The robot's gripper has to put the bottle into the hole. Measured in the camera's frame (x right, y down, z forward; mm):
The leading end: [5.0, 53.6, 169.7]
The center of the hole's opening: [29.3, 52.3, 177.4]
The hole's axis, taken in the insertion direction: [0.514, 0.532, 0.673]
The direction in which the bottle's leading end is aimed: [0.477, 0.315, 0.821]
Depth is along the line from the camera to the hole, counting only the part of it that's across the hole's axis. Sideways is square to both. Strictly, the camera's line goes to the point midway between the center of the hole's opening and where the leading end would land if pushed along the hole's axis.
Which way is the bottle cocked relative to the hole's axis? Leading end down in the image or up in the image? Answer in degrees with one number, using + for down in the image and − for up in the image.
-10.3
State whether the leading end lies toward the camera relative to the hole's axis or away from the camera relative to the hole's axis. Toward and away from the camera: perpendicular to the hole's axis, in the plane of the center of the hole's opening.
Away
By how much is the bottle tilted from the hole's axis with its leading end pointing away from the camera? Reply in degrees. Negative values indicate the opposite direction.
11.3
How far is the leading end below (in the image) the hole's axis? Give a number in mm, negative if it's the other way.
17
